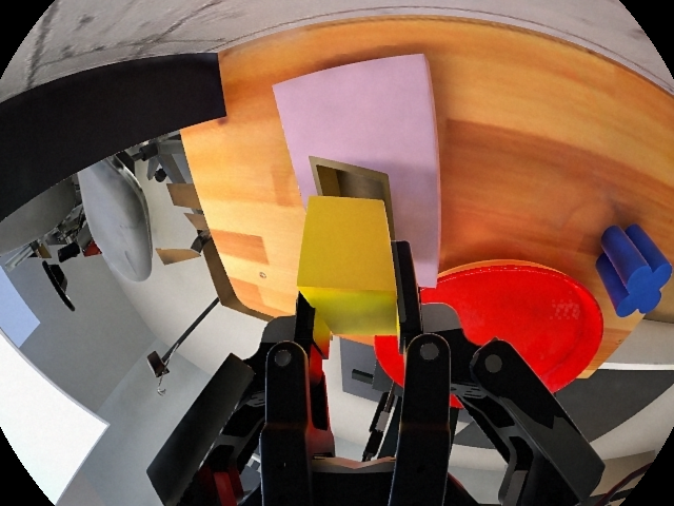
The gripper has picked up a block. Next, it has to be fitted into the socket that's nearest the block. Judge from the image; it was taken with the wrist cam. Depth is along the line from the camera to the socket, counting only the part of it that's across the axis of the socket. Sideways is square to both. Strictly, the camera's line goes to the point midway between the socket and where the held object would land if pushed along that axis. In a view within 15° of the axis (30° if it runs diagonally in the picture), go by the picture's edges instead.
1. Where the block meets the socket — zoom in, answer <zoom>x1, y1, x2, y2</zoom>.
<zoom>250, 20, 530, 300</zoom>
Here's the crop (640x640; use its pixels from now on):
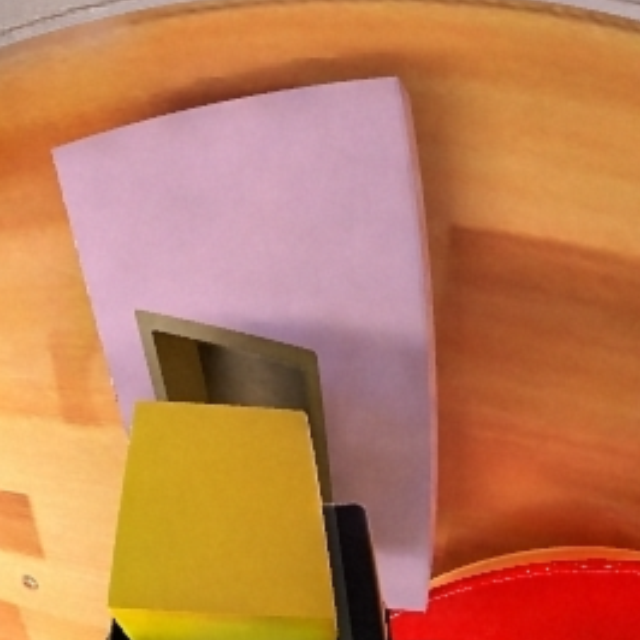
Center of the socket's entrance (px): (242, 441)
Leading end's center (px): (244, 481)
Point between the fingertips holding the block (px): (250, 547)
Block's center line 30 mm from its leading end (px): (249, 622)
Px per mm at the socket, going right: 5.0
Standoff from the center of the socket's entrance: 11.3 mm
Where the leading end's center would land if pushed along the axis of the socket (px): (262, 452)

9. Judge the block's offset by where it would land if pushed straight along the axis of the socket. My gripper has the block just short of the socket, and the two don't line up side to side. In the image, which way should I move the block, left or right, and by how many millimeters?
Left, 4.6 mm

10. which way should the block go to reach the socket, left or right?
left

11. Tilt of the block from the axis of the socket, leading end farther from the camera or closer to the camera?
Closer

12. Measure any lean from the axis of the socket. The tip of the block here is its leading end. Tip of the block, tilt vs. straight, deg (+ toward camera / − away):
4°

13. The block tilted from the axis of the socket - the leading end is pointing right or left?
Left

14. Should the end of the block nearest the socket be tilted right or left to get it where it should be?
right
